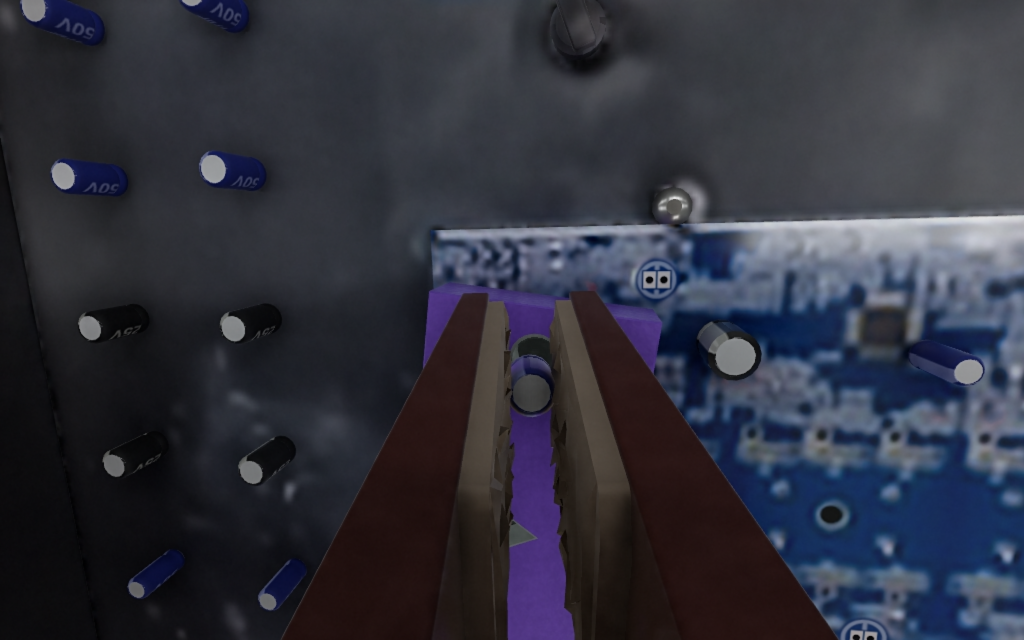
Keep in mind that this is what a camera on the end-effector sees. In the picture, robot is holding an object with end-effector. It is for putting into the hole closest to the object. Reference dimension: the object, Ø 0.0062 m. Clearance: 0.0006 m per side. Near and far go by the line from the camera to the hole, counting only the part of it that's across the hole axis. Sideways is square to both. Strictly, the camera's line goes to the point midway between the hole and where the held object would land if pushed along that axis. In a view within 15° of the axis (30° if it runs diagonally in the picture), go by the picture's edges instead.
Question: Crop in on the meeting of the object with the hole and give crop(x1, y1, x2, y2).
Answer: crop(460, 320, 580, 440)
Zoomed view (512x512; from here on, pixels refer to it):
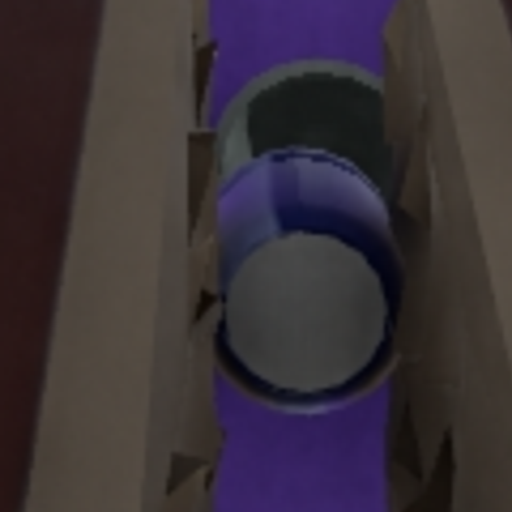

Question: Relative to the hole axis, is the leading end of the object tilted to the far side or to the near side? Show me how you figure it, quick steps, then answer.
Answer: If it were straight, the object would be seen about 18° from end-on
It's seen about 11° from end-on
Its rear end leans 18 - 11 = 7° to the near side, so its leading end points to the far side
Answer: Far side

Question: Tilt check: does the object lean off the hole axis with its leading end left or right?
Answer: Left

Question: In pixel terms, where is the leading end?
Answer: (297, 237)

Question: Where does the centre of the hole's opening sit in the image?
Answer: (321, 170)

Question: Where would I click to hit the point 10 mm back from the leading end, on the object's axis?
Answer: (304, 305)

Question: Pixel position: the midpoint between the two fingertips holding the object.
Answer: (298, 237)

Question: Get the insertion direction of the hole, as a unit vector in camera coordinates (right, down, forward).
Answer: [0.15, -0.18, 0.97]

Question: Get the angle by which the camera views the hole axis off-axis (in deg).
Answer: 16

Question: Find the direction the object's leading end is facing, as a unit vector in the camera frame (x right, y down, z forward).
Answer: [0.01, -0.09, 1.00]

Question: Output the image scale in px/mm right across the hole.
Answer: 26.8

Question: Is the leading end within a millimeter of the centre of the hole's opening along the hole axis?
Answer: No

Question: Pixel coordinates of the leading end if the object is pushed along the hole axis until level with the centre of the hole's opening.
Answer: (324, 170)

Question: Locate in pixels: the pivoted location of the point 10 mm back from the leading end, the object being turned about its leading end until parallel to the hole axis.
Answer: (258, 335)
